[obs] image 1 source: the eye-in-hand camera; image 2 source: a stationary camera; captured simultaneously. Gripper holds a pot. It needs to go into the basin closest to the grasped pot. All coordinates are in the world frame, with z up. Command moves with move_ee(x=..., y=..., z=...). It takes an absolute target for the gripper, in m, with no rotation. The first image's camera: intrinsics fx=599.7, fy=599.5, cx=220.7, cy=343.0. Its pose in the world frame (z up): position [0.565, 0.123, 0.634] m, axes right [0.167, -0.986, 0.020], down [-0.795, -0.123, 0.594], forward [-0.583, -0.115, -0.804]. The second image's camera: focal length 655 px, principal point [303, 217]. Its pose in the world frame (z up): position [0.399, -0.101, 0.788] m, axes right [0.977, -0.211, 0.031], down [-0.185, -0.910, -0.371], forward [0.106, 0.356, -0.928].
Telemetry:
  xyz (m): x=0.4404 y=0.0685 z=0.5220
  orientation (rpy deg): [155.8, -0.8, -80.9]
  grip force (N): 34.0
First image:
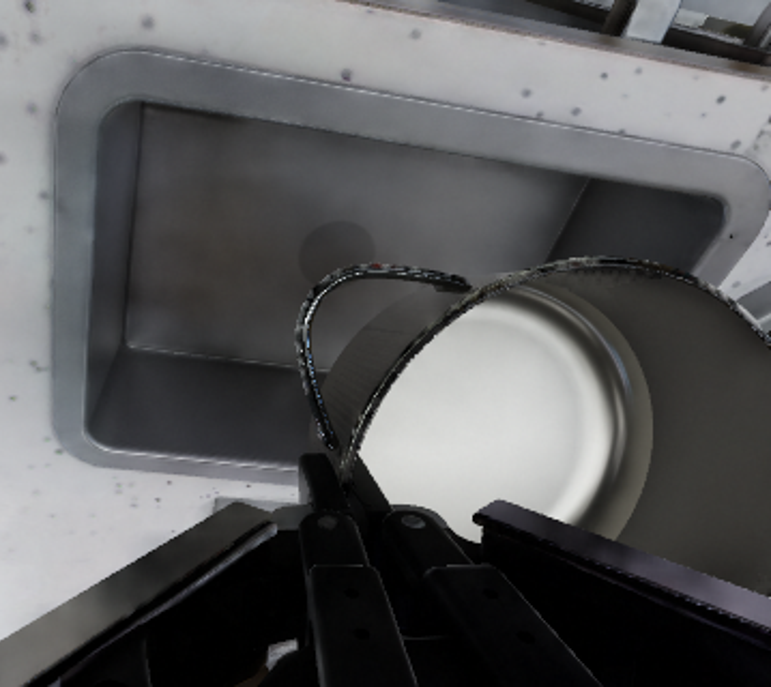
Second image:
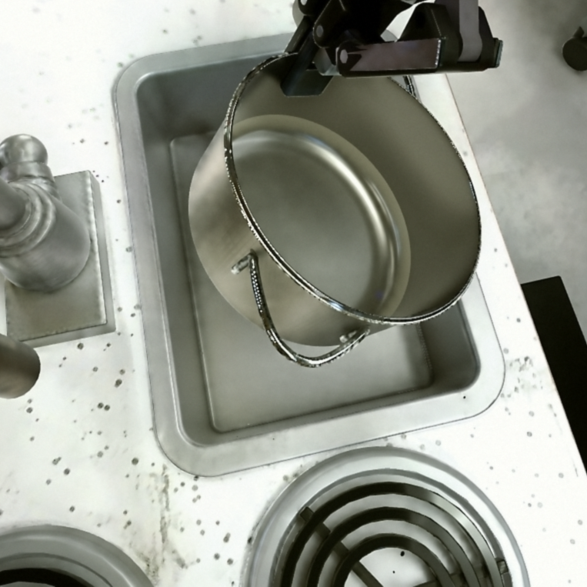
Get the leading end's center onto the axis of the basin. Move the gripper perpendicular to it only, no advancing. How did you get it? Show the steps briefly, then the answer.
Now at x=0.4404 y=0.0685 z=0.5220
Move by x=0.0048 y=0.0263 z=0.0000
x: 0.4404 + 0.0048 = 0.4452
y: 0.0685 + 0.0263 = 0.0948
z: 0.5220 + 0.0000 = 0.5220
Final answer: move_ee(x=0.4452, y=0.0948, z=0.5220)
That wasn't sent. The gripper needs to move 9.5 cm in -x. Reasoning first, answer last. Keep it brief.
Now at x=0.4404 y=0.0685 z=0.5220
Move by x=-0.0950 y=0.0000 z=0.0000
x: 0.4404 - 0.0950 = 0.3454
y: 0.0685 + 0.0000 = 0.0685
z: 0.5220 + 0.0000 = 0.5220
Final answer: move_ee(x=0.3454, y=0.0685, z=0.5220)
